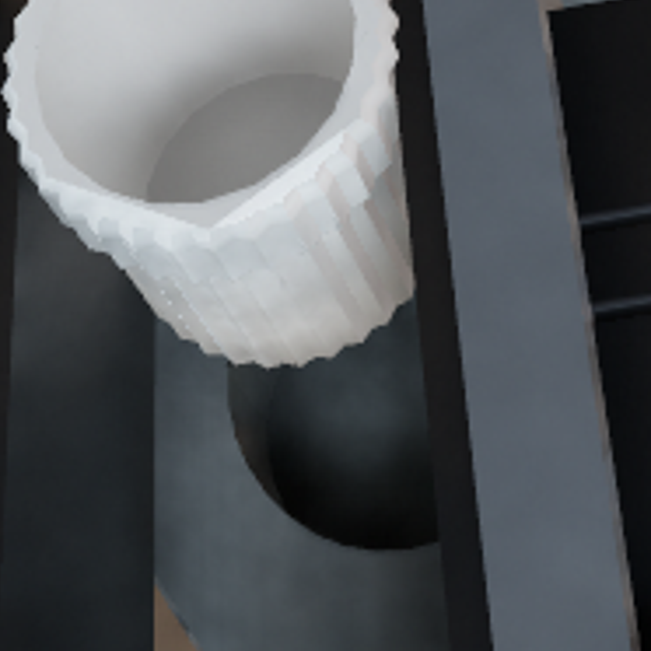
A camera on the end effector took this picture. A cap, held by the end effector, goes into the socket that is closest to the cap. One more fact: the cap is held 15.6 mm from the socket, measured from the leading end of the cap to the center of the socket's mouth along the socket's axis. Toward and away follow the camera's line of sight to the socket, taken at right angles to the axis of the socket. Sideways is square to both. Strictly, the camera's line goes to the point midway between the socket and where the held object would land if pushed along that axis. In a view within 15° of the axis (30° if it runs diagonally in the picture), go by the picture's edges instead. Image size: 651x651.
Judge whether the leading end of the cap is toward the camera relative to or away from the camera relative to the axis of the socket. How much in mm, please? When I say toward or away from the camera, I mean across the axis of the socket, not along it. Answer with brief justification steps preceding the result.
Leading end at [289, 215], socket at [386, 379]
Gap along the axis ≈ 15.6 mm
Pushed straight in, it lands at [343, 306]
Its miss has a component of 84.2 px away from the camera
Scale that way ≈ 18.38 px/mm
Offset = 84.2 / 18.38 = 4.6 mm
Answer: away, 4.6 mm

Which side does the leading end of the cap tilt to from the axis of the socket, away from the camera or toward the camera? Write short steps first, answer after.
Leading end at [289, 215]
10 mm back along its center line: [239, 126]
If it were straight, that would be at [248, 148]
The difference has a component of 23.7 px away from the camera
At about 20.29 px/mm, that's 23.7 / 20.29 = 1.2 mm
Its rear end leans asin(1.2 / 10) = 7° that way, so its leading end points toward the camera
Answer: toward
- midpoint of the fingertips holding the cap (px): [263, 166]
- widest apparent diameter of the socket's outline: 335 px
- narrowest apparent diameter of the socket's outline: 319 px
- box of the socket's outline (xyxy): [228, 218, 549, 550]
